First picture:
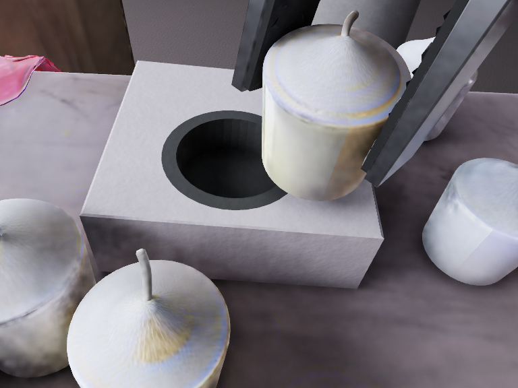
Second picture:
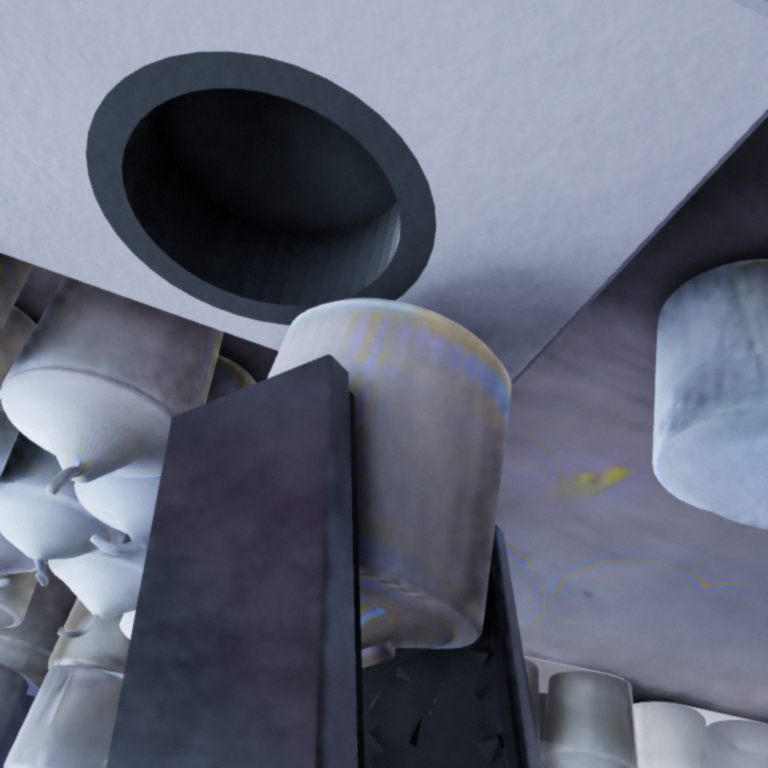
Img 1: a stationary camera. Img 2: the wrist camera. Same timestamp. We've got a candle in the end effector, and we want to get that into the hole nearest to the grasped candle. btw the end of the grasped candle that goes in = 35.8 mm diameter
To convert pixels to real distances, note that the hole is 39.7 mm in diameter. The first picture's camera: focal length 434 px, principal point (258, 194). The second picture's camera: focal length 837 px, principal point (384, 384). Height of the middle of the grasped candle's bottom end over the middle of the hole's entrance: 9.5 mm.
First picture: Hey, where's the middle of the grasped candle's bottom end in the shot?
(313, 159)
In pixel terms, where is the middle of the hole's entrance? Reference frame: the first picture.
(233, 155)
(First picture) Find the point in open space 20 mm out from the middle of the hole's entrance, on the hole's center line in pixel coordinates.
(236, 110)
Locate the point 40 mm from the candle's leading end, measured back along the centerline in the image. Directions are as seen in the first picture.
(337, 63)
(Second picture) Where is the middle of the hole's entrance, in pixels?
(261, 211)
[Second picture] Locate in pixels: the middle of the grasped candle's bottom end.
(400, 358)
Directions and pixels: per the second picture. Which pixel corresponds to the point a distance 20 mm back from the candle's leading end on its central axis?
(364, 479)
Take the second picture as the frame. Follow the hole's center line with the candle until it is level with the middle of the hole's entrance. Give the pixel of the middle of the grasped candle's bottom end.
(409, 310)
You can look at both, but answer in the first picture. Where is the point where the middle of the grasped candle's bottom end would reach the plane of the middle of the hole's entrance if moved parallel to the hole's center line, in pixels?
(308, 179)
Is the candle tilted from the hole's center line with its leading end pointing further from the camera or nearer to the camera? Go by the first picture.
further
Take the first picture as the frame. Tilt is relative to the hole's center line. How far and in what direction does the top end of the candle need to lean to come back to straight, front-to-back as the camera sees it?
9° away from the camera
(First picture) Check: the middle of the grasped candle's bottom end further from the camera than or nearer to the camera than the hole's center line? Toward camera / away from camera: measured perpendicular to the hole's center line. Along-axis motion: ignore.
nearer
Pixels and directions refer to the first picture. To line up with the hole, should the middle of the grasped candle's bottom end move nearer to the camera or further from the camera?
further
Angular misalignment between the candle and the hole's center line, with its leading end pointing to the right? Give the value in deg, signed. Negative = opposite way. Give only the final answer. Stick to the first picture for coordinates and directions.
+2
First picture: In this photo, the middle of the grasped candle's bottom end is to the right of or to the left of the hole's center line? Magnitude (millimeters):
right, 27.2 mm
